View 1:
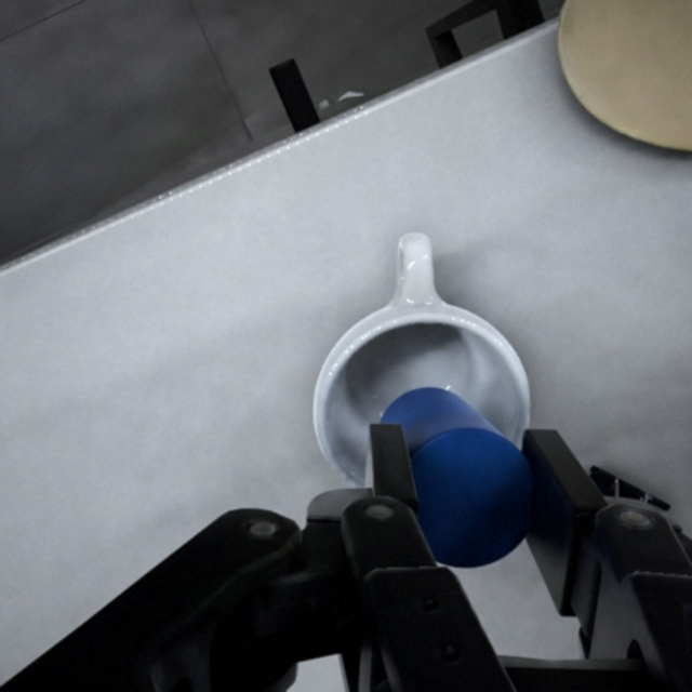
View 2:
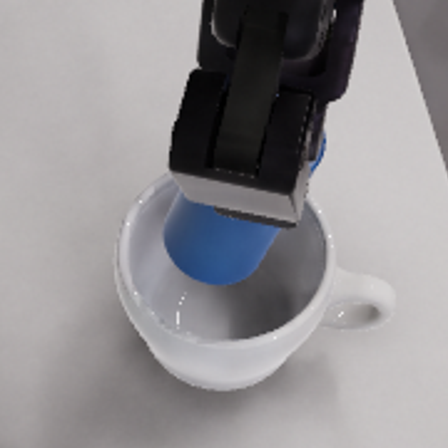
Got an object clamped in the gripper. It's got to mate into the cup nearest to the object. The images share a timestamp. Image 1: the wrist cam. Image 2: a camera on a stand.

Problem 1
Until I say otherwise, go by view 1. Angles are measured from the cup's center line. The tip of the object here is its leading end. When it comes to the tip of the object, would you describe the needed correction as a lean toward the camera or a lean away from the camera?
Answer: Toward
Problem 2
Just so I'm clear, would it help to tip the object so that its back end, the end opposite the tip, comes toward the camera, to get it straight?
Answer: No
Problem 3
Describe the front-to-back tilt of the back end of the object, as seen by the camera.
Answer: Leaning toward the camera
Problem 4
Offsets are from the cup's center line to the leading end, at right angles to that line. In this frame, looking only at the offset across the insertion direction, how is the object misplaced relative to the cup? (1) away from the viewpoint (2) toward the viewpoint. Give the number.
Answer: 1
